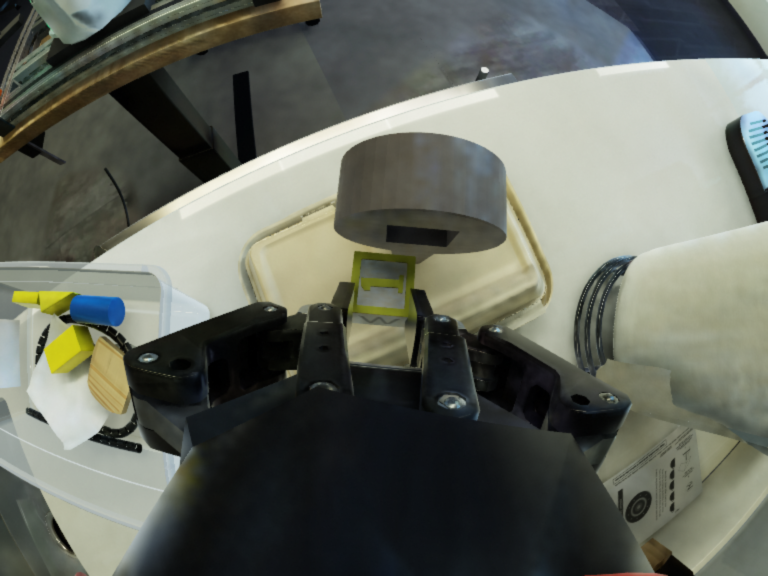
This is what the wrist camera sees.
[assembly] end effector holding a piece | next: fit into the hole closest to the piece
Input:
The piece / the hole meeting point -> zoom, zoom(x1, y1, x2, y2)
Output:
zoom(270, 160, 500, 390)
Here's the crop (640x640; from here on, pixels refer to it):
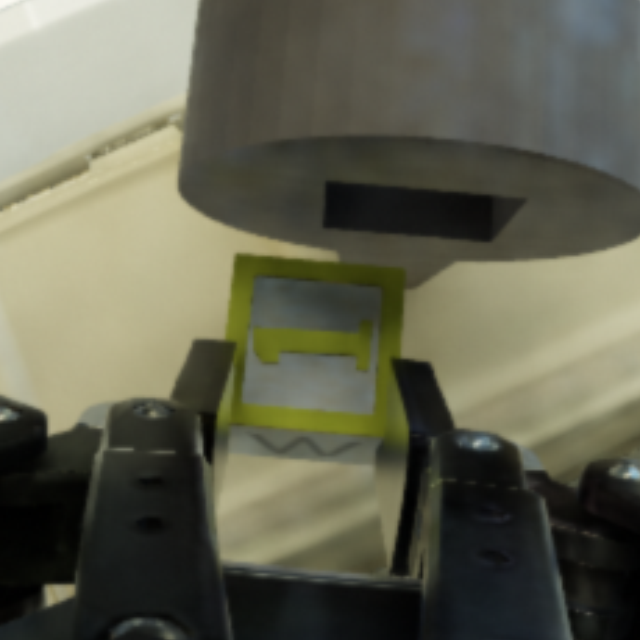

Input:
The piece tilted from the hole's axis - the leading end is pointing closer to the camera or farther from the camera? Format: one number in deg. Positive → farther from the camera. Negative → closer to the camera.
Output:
10

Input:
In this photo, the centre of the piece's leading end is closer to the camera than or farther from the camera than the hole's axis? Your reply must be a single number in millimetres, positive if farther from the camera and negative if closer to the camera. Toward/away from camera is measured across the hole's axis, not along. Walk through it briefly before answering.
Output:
Leading end at (317, 289), hole at (416, 214)
Gap along the axis ≈ 11.8 mm
Pushed straight in, it lands at (322, 226)
Its miss has a component of 18.9 px farther from the camera
Scale that way ≈ 1.29 px/mm
Offset = 18.9 / 1.29 = 14.7 mm
Answer: 14.7

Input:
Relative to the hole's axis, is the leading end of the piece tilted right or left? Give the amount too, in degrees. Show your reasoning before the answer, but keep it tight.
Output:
Leading end at (317, 289)
20 mm back along its center line: (307, 396)
If it were straight, that would be at (308, 399)
The difference has a component of 0.1 px left
At about 5.6 px/mm, that's 0.1 / 5.6 = 0.0 mm
Its tail end leans asin(0.0 / 20) = 0° that way
Answer: 0°

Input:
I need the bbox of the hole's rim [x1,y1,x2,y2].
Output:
[322, 180, 528, 242]

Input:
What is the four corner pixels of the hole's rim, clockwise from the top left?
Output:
(325, 180), (528, 198), (490, 242), (322, 228)

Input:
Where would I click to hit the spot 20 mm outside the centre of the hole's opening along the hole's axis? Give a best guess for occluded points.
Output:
(409, 331)

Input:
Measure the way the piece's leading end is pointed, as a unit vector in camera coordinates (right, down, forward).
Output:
[0.08, -0.96, 0.26]

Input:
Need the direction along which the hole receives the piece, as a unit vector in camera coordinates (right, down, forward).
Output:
[0.08, -0.99, 0.09]

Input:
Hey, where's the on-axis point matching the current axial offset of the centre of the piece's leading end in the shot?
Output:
(412, 283)
